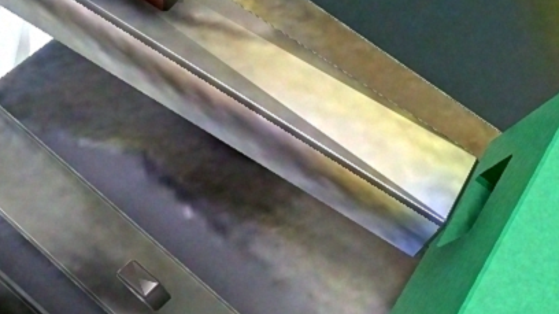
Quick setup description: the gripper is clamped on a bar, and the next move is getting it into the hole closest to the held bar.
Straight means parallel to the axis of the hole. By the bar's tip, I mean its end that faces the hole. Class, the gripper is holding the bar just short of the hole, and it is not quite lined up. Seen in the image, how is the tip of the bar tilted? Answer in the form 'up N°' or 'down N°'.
up 4°
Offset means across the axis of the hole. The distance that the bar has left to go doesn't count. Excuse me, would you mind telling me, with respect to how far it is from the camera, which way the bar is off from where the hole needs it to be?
Too near the camera
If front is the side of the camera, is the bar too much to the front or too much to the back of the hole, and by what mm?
Too much to the front, 3.2 mm.
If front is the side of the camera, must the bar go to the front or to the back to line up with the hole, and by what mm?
To the back, 3.2 mm.
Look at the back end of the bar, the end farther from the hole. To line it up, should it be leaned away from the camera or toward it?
Toward it
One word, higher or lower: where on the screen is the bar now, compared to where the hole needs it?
lower
